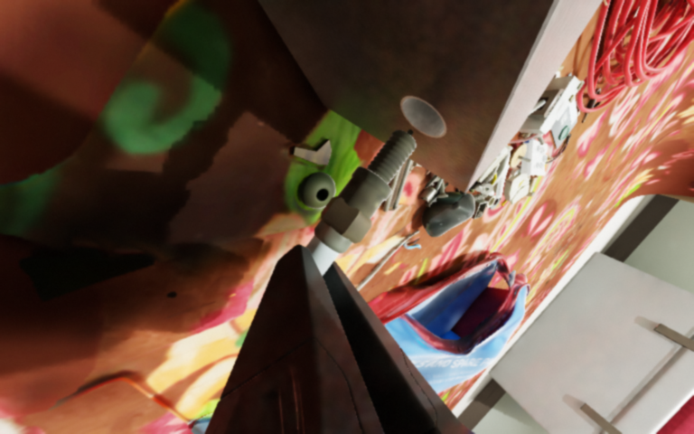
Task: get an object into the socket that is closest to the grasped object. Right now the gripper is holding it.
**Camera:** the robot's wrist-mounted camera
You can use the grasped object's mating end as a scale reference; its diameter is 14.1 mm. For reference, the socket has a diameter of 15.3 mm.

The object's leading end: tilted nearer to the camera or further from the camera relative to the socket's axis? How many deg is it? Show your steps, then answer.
If it were straight, the object would be seen about 67° from end-on
It's seen about 65° from end-on
Its tail end leans 67 - 65 = 2° nearer to the camera, so its leading end points further from the camera
=> 2° further
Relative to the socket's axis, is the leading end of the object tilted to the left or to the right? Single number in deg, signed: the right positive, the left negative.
-3
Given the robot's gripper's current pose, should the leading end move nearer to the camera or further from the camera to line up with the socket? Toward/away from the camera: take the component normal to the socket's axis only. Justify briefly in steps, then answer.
Leading end at (411, 130), socket at (422, 118)
Gap along the axis ≈ 2.8 mm
Pushed straight in, it lands at (416, 124)
Its miss has a component of 8.2 px further from the camera
Scale that way ≈ 1.5 px/mm
Offset = 8.2 / 1.5 = 5.5 mm
=> nearer
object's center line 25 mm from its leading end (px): (366, 191)
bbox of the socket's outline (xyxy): [402, 98, 444, 136]
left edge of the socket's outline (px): (403, 101)
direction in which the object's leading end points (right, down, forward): [0.59, -0.81, 0.01]
